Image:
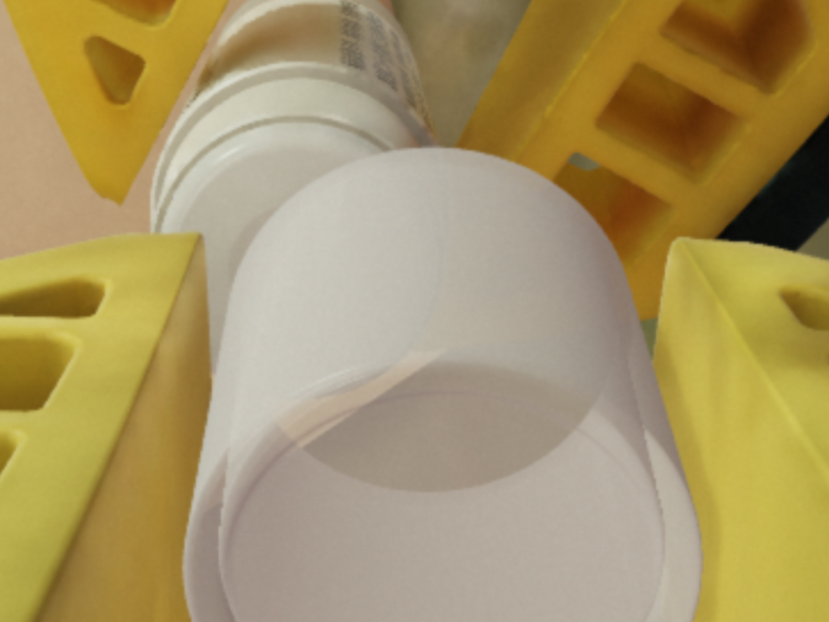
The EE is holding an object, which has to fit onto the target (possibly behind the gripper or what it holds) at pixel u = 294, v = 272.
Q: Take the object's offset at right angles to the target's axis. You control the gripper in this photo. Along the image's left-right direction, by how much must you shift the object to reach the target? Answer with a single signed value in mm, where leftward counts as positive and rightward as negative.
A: +9.3 mm
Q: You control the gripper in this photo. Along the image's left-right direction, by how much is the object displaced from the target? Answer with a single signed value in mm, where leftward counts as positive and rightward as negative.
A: -9.3 mm
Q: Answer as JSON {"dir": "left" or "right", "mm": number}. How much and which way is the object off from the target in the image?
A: {"dir": "right", "mm": 9.3}
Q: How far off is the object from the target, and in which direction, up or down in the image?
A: 1.1 mm up
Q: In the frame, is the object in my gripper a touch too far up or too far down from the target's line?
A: up
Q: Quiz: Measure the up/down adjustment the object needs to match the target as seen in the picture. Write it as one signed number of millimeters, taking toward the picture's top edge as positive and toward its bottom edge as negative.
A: -1.1 mm
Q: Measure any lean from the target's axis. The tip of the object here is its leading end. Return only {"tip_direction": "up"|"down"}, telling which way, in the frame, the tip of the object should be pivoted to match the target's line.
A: {"tip_direction": "down"}
